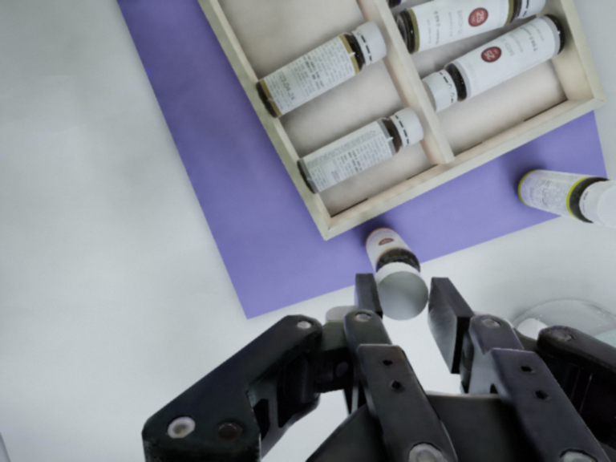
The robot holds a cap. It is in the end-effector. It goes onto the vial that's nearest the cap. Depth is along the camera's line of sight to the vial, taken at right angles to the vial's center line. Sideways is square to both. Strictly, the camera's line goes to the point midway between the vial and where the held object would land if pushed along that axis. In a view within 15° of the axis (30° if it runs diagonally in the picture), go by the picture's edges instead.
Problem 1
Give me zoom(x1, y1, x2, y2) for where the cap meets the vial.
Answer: zoom(320, 170, 470, 320)
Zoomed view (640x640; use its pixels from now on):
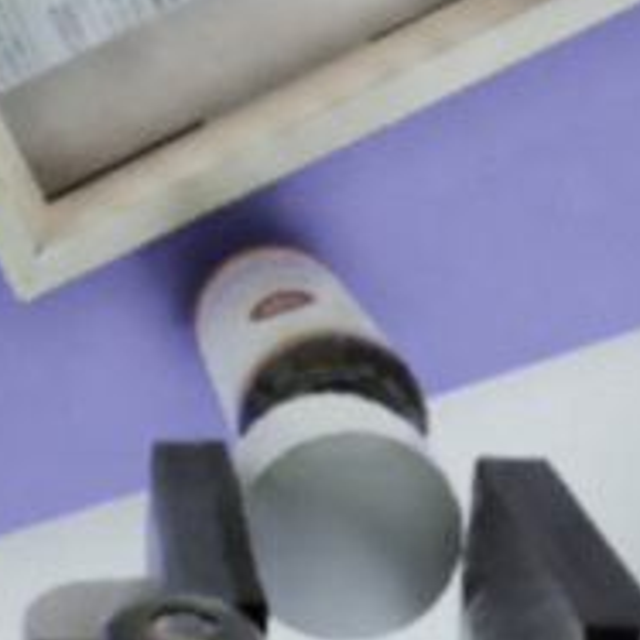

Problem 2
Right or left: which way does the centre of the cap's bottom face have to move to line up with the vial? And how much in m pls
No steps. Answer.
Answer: Right, 0.004 m

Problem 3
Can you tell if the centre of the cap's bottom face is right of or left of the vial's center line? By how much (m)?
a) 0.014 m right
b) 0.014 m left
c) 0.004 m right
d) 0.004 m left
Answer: d

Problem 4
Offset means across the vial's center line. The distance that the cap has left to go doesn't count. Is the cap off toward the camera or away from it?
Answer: toward
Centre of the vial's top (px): (347, 450)
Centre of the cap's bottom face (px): (327, 490)
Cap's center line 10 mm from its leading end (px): (343, 525)
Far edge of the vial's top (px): (381, 513)
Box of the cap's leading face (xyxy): [223, 392, 431, 587]
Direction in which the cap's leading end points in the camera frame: [0.07, -0.20, 0.98]
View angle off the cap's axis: 21°
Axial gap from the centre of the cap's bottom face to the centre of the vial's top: 0.035 m
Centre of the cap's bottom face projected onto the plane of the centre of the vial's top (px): (276, 391)
